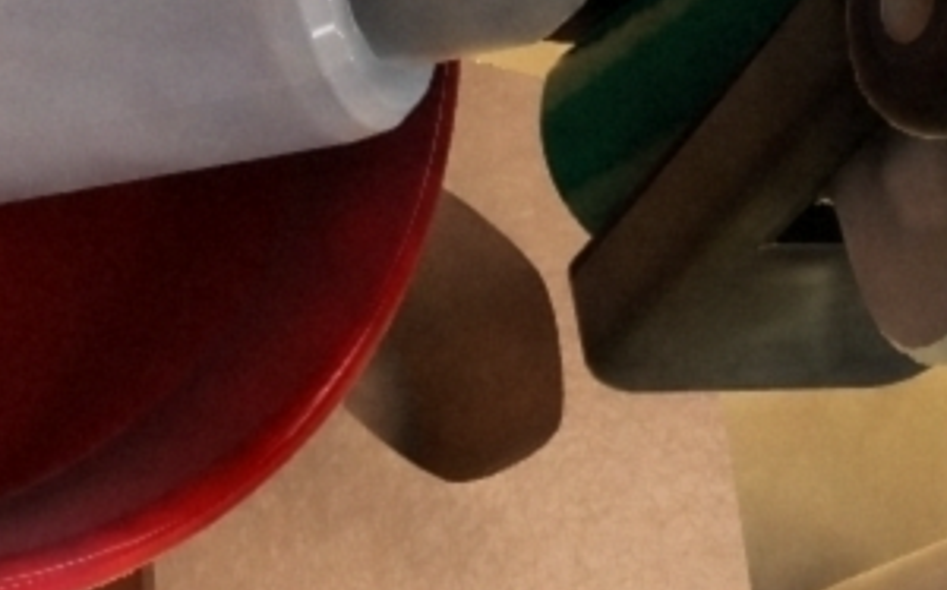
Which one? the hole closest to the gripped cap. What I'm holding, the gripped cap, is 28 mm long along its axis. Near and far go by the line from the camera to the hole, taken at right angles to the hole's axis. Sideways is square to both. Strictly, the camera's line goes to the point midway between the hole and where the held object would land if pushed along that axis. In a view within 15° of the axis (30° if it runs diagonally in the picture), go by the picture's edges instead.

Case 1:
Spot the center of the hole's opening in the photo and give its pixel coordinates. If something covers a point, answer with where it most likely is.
[435, 326]

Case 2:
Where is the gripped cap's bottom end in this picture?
[636, 160]

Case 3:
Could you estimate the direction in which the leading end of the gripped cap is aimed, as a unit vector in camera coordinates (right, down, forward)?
[-0.50, 0.34, 0.80]

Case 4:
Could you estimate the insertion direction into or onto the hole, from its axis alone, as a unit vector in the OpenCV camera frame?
[-0.48, 0.35, 0.81]

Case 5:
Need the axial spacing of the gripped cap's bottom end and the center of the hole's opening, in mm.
29.0

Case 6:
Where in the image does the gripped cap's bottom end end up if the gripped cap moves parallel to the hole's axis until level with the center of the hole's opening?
[352, 340]

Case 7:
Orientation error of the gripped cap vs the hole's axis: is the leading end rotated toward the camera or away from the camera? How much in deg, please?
0.9° toward

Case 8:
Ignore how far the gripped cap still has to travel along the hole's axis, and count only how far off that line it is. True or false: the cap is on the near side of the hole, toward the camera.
True

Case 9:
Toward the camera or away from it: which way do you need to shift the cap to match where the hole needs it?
Away
